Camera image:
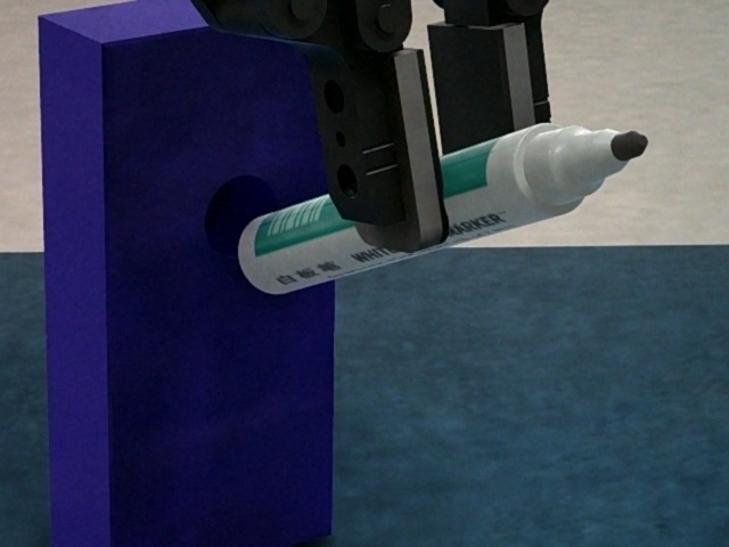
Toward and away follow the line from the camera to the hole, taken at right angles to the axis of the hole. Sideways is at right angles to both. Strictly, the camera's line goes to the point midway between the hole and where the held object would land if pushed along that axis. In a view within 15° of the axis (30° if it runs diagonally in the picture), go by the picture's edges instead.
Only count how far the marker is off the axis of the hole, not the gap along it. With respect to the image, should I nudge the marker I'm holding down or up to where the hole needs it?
up
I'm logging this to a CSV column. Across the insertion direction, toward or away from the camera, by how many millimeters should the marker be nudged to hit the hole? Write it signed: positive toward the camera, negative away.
2.7
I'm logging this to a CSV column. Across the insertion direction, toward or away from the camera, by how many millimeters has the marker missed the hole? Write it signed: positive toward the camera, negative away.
-2.7
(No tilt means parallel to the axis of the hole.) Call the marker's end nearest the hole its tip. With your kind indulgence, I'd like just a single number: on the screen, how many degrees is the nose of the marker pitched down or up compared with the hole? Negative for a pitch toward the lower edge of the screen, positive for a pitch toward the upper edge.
-20°
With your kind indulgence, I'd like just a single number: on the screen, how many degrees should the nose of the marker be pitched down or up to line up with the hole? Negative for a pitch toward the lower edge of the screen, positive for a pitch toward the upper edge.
+20°
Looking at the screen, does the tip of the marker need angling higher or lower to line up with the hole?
Higher
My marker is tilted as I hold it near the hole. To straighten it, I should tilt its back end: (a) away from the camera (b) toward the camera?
a
